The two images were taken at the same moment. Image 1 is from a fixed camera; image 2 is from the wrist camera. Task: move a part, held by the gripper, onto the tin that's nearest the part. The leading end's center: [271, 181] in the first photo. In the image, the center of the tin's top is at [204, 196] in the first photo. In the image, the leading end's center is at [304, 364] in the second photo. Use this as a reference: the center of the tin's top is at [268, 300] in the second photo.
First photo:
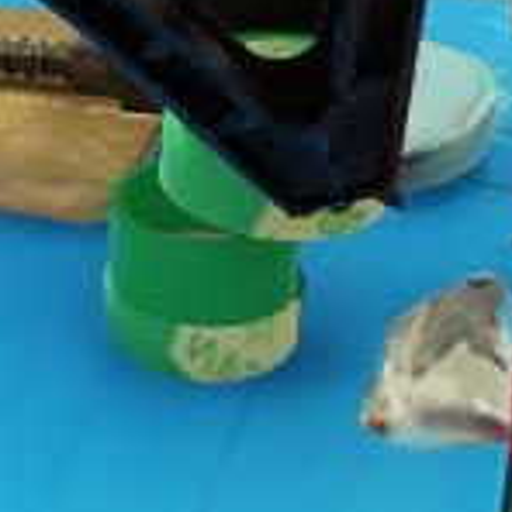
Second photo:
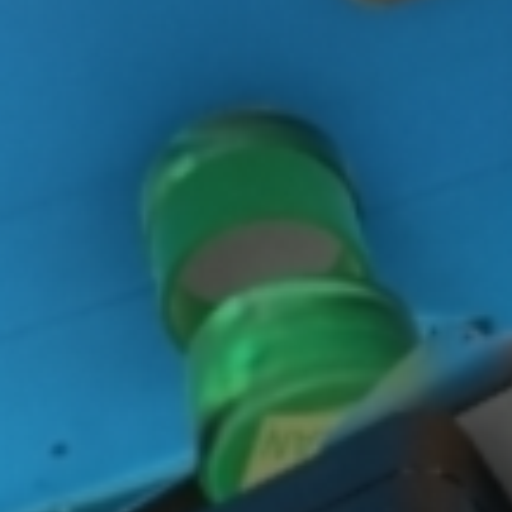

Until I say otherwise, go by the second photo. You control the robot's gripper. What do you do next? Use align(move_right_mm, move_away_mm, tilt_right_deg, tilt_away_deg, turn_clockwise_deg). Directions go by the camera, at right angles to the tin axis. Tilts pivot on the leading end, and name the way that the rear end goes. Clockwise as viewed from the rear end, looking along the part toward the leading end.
align(-2.6, -8.5, 0, -4, 0)
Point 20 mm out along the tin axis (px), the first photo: [206, 71]
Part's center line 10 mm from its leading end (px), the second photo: [317, 422]
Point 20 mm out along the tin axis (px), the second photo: [290, 410]
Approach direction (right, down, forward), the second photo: [-0.07, -0.47, 0.88]
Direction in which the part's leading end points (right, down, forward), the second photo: [-0.09, -0.53, 0.84]
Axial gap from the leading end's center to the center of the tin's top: 3 mm
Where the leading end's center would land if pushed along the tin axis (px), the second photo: [300, 347]
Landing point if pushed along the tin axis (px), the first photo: [270, 201]
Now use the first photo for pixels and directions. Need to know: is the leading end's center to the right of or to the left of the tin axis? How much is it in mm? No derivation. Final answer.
Right, 9 mm
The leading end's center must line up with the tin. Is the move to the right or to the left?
Left
